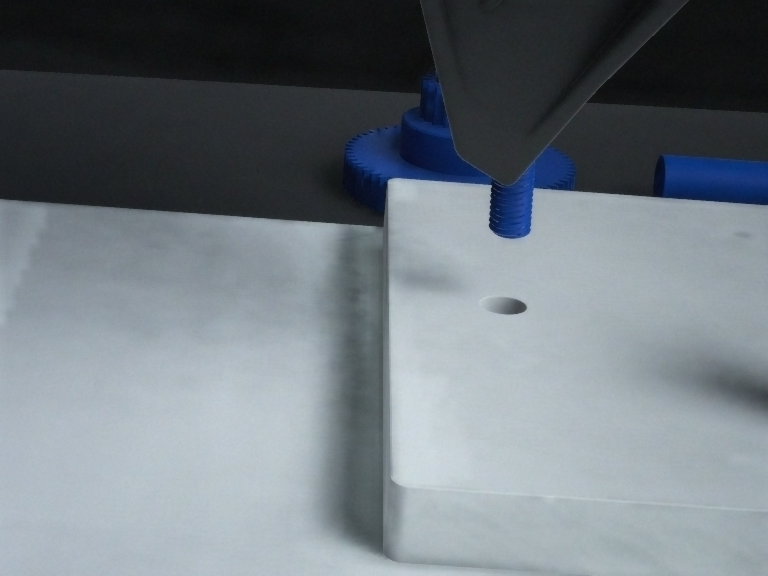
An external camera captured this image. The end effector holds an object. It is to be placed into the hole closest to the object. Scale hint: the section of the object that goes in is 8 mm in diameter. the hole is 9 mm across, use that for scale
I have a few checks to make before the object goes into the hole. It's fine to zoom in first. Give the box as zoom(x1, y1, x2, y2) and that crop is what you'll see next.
zoom(430, 160, 620, 350)
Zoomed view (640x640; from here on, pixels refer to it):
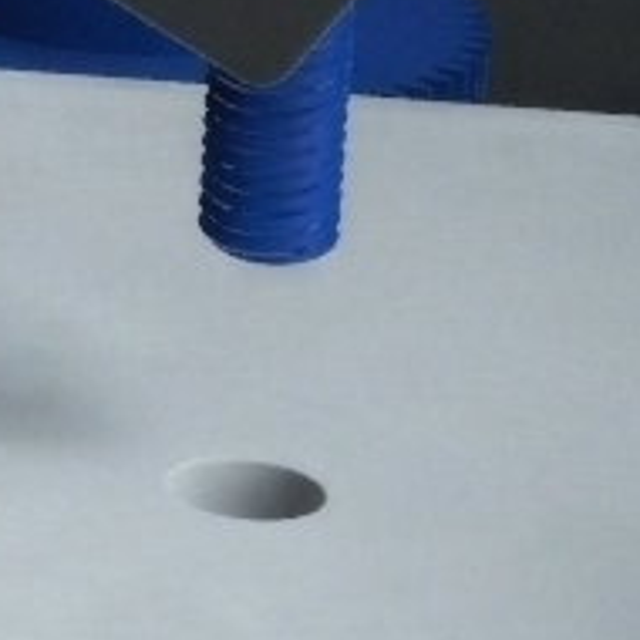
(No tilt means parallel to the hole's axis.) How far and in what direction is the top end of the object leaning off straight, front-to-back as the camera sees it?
10° toward the camera
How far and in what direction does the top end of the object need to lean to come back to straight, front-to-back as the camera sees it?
10° away from the camera
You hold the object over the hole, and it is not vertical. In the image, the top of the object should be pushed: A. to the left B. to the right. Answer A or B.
B
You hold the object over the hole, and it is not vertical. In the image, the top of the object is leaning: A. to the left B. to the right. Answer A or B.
A
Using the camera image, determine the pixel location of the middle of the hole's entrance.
(246, 487)
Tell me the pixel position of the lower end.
(268, 232)
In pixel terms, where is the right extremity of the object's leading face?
(340, 237)
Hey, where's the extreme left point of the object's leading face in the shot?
(196, 226)
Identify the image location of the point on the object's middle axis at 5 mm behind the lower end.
(273, 155)
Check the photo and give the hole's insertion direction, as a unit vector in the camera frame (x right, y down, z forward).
[-0.08, 0.92, 0.37]
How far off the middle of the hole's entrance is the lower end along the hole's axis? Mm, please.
15.8 mm
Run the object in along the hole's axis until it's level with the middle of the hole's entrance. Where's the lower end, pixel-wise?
(239, 487)
